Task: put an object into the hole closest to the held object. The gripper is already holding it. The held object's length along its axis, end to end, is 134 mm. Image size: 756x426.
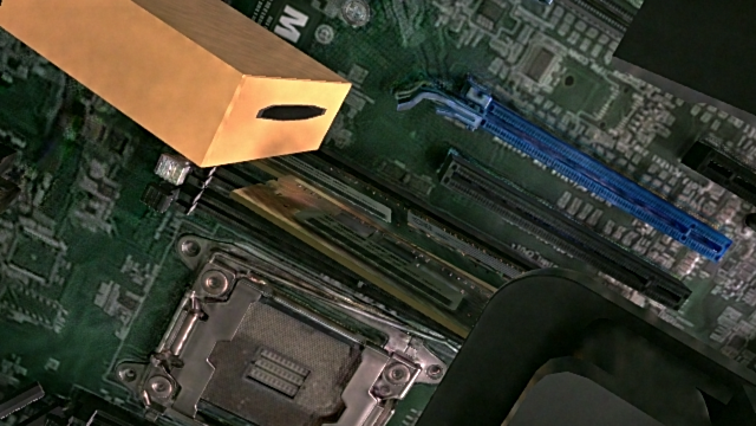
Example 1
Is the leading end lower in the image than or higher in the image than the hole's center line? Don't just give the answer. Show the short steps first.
Leading end at [262, 184], hole at [295, 112]
Gap along the axis ≈ 1.8 mm
Pushed straight in, it lands at [257, 180]
Its miss has a component of 77.3 px toward the bottom of the picture
Scale that way ≈ 4.2 px/mm
Offset = 77.3 / 4.2 = 18.4 mm
Final answer: Lower

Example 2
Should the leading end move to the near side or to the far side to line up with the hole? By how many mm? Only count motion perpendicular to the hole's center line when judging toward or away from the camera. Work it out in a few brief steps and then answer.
Leading end at [262, 184], hole at [295, 112]
Gap along the axis ≈ 1.8 mm
Pushed straight in, it lands at [257, 180]
Its miss has a component of 6.2 px to the far side
Scale that way ≈ 1.58 px/mm
Offset = 6.2 / 1.58 = 3.9 mm
Final answer: Near side, 3.9 mm

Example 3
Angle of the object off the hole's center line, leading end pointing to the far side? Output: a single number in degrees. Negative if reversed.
0

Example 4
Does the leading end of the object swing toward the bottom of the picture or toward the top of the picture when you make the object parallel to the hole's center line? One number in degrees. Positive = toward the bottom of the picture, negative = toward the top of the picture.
-4
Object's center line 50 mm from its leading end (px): [443, 291]
